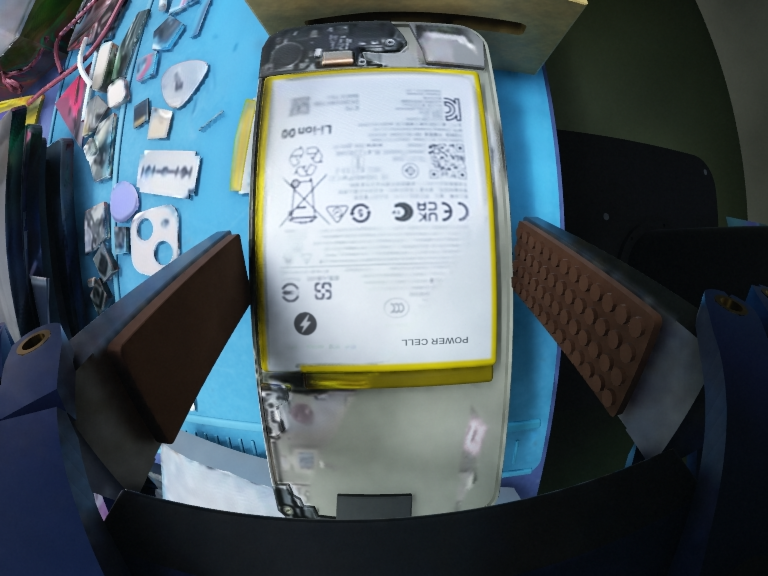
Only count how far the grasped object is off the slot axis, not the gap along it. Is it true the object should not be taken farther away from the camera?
No

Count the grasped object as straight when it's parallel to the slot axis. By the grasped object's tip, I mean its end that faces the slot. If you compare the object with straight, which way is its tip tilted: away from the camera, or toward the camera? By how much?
Away from the camera, 4 degrees

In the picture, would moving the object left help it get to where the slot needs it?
No

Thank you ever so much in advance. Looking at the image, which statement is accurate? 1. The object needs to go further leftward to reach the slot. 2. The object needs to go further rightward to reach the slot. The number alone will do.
2

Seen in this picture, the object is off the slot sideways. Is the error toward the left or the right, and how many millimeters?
Toward the left, 14 mm

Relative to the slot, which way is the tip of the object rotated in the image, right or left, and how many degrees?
Left, 2 degrees

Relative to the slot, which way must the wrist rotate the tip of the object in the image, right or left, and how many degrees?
Right, 2 degrees

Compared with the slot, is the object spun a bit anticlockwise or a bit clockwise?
clockwise
